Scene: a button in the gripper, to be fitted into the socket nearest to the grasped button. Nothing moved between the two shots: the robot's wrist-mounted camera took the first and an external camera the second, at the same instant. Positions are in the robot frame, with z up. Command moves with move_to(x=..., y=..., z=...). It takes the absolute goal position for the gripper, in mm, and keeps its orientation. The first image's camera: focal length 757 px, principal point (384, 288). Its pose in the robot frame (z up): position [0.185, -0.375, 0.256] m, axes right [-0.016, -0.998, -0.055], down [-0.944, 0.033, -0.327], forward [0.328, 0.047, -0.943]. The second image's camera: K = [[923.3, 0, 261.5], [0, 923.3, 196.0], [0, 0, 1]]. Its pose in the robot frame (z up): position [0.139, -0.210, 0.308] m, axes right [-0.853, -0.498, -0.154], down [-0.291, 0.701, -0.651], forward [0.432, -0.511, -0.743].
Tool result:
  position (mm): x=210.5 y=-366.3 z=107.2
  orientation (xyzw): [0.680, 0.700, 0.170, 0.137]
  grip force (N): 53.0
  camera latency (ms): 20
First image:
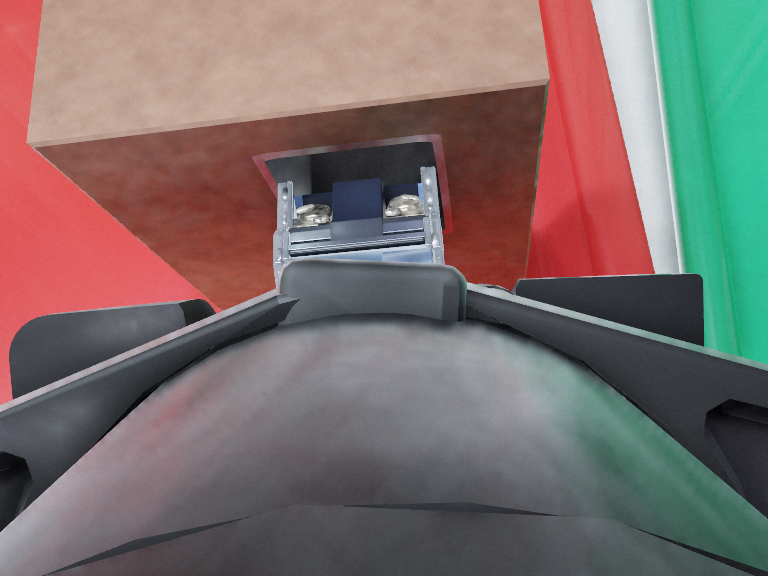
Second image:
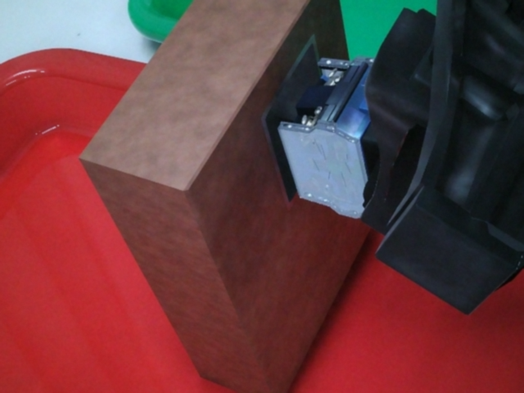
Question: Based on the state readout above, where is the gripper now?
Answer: x=210.5 y=-366.3 z=107.2
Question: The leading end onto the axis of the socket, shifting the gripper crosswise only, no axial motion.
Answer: move_to(x=210.5, y=-366.1, z=107.8)
